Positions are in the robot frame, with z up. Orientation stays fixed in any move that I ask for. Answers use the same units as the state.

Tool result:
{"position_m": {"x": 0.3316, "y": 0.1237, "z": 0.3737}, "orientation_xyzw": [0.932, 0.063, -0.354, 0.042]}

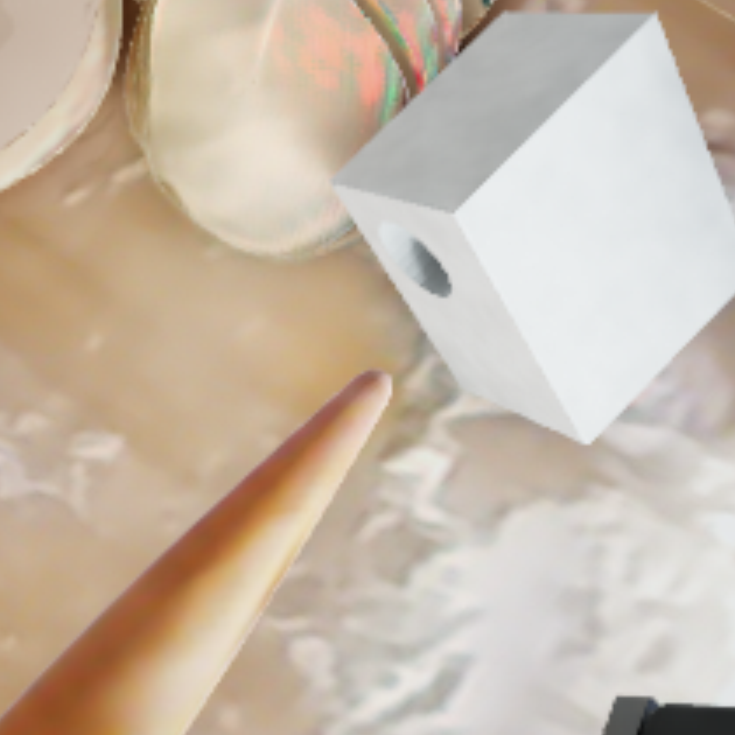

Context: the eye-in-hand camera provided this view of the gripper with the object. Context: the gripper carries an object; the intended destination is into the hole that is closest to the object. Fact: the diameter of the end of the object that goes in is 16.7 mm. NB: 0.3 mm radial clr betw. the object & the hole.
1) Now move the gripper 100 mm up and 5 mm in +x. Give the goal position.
{"x": 0.3366, "y": 0.1237, "z": 0.4737}
